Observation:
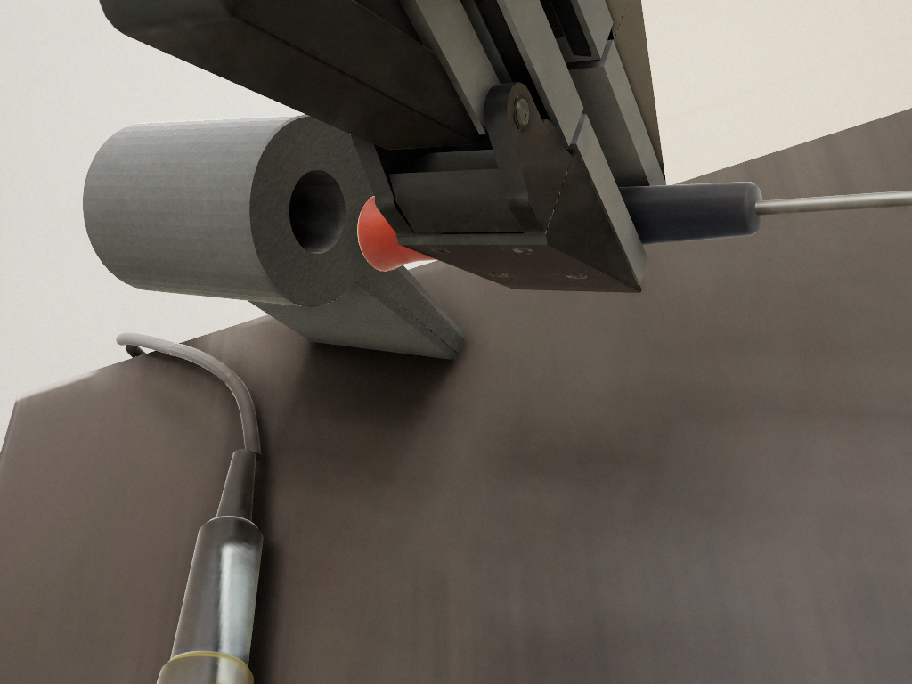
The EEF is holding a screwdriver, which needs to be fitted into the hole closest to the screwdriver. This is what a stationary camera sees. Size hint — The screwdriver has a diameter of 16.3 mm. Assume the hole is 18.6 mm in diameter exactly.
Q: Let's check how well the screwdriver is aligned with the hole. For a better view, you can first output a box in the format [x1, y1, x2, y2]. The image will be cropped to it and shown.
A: [240, 140, 450, 350]
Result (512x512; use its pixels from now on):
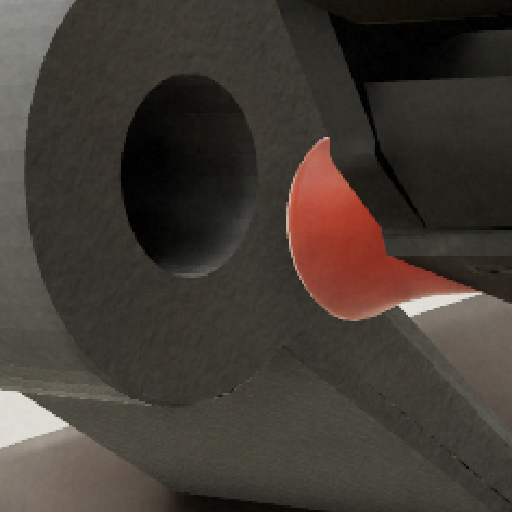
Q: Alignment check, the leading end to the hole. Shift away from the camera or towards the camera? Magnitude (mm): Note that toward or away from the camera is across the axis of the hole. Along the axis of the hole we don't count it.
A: 0.5 mm away
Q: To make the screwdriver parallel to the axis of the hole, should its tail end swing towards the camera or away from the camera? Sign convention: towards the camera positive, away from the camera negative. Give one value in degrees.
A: -0.4
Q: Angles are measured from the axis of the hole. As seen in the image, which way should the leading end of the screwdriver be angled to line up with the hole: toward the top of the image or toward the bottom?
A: top
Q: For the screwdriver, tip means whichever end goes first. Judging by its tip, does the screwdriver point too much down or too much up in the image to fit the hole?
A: down
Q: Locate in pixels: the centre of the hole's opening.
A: (191, 176)
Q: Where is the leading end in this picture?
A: (342, 227)
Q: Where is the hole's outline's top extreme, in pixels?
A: (193, 72)
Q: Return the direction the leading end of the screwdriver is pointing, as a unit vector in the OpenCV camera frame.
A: [-0.83, -0.01, 0.56]
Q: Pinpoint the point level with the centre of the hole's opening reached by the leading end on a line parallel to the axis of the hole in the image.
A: (187, 220)
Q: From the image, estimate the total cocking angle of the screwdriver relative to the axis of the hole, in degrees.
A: 4.8
